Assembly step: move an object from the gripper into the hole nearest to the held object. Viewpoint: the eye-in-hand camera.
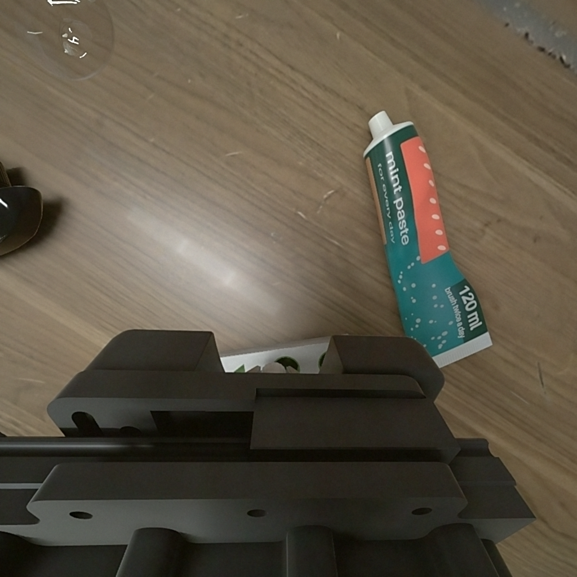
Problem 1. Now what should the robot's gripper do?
Swing the object's back end 5.0° to the left, pivoting on its leading end. Shift the object 8 mm to the right and 1 mm away from the viewer. Then slide it straight in.
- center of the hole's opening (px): (285, 370)
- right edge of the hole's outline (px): (298, 371)
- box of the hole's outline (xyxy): [272, 357, 298, 382]
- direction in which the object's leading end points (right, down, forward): [-0.09, -0.11, 0.99]
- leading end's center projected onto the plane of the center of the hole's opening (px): (274, 368)
